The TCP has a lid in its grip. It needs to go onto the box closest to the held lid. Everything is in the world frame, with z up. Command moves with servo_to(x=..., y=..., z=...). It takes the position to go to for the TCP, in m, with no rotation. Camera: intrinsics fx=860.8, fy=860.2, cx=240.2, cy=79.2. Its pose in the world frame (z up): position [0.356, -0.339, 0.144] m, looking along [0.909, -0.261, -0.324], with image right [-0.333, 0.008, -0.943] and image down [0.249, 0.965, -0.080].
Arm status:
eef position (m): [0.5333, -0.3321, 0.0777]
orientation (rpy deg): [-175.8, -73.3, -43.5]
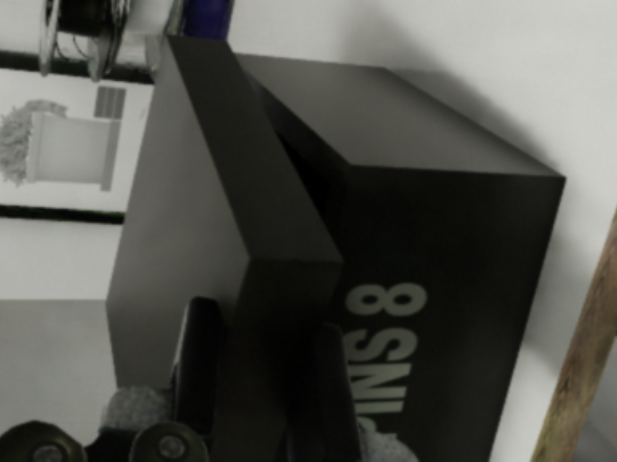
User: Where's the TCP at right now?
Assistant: [0.5333, -0.3321, 0.0777]
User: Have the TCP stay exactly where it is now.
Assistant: servo_to(x=0.5333, y=-0.3321, z=0.0777)
